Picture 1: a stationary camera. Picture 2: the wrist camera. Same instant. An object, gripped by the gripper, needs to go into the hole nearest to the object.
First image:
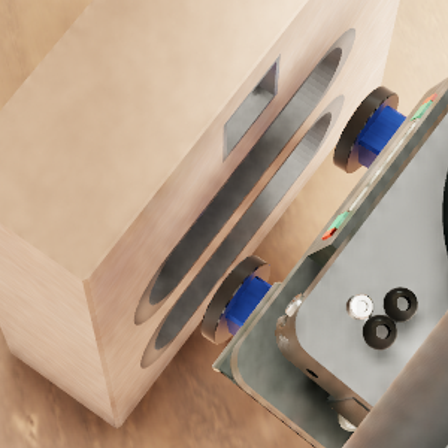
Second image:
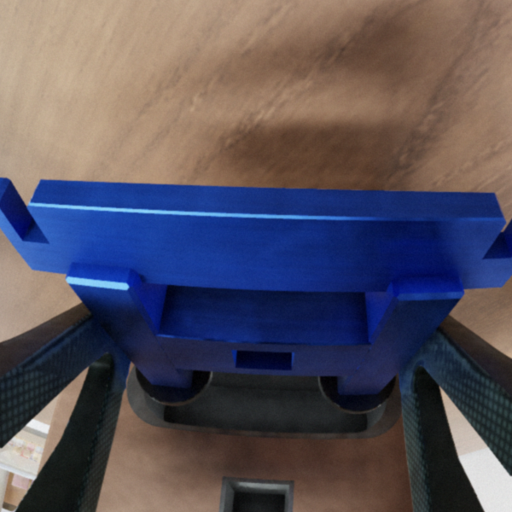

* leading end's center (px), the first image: (295, 208)
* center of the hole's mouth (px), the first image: (247, 175)
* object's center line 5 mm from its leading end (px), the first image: (312, 220)
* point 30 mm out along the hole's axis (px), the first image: (353, 246)
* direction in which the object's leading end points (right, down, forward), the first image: [-0.80, -0.53, 0.28]
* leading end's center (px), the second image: (265, 377)
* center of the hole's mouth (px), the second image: (264, 393)
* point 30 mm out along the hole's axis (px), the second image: (263, 356)
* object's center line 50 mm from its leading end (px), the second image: (264, 303)
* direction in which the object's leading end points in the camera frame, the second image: [0.02, 0.68, 0.73]
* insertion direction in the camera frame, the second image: [0.02, 0.75, 0.66]
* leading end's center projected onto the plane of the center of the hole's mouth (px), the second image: (265, 392)
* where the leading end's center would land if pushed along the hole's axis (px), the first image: (247, 176)

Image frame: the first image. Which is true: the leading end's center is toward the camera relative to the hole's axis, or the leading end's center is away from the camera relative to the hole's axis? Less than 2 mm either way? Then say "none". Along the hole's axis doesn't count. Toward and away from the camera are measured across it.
none

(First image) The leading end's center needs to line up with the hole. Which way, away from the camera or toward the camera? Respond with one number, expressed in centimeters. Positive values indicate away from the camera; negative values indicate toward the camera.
-0.05

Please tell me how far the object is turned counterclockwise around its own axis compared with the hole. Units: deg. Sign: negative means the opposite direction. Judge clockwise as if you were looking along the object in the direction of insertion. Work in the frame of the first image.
0.6

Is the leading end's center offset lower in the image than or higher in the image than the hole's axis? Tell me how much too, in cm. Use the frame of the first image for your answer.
lower, 0.04 cm

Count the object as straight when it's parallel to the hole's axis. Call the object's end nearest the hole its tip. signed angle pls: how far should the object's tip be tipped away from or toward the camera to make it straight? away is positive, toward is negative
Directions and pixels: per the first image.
-5.3°

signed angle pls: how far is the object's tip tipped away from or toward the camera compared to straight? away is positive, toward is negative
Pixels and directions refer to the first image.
+5.3°
